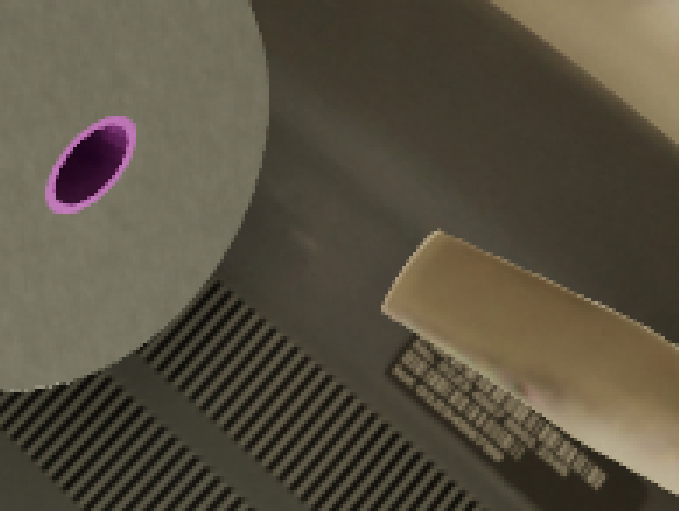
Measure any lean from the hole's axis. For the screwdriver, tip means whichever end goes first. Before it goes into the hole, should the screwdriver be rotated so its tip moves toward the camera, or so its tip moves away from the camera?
It should be rotated so its tip moves away from the camera.
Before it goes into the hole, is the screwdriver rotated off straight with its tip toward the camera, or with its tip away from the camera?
It's rotated with its tip toward the camera.
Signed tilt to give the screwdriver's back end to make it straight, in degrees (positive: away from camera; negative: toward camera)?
-7.8°
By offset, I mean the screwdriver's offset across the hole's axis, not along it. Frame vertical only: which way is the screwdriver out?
Toward the top
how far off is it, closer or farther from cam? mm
farther, 1.2 mm
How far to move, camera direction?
1.2 mm toward the camera.
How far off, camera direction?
1.2 mm too far from the camera.
